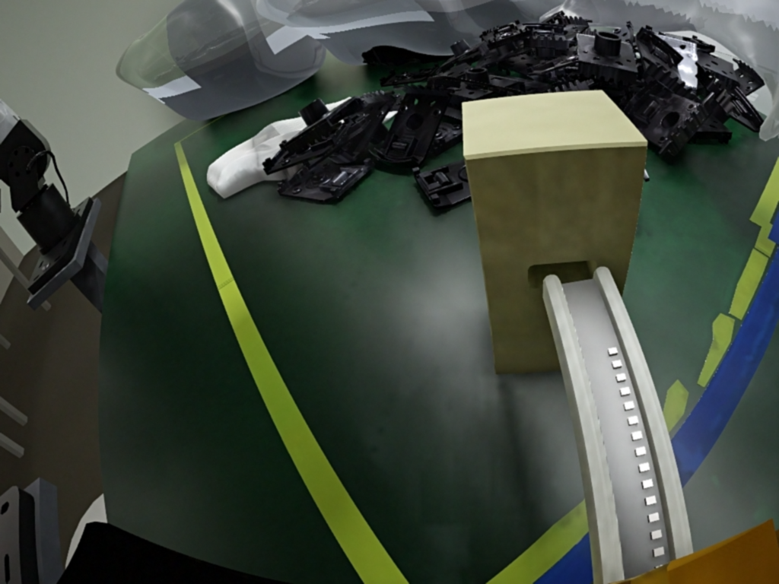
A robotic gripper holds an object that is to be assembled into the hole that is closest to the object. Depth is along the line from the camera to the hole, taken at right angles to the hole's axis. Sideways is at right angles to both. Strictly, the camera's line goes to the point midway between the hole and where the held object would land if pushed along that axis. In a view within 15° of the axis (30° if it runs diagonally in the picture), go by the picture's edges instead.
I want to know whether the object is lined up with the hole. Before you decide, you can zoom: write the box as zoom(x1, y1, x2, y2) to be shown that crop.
zoom(380, 160, 740, 520)
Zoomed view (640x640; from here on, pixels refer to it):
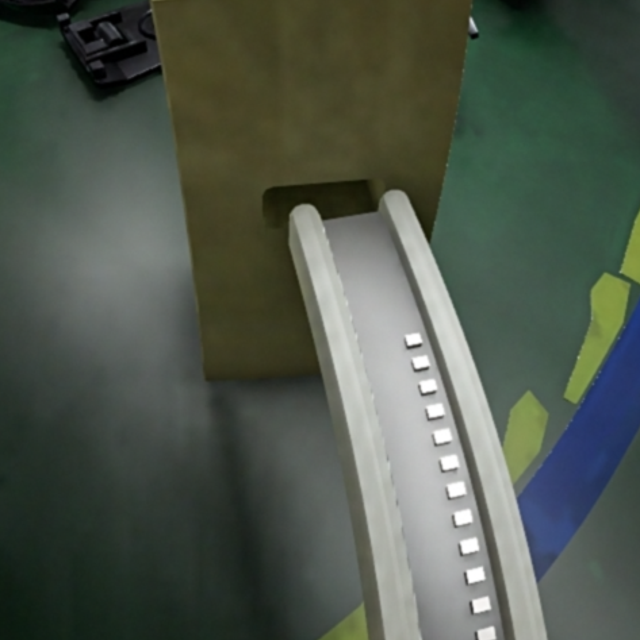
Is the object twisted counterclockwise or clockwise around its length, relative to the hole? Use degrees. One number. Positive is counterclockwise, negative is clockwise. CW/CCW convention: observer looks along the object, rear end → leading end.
0
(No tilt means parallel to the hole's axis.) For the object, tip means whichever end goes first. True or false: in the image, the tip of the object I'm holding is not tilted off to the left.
False
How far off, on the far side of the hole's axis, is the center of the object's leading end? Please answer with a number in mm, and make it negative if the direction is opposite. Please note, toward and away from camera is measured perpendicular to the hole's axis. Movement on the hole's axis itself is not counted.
-0.9
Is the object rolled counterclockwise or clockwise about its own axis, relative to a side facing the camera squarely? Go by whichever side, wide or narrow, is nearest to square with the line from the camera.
Clockwise
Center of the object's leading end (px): (345, 212)
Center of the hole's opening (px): (323, 204)
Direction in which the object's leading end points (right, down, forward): [0.04, -0.74, 0.67]
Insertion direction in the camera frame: [0.15, -0.74, 0.66]
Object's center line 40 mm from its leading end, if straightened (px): (398, 531)
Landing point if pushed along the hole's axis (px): (341, 195)
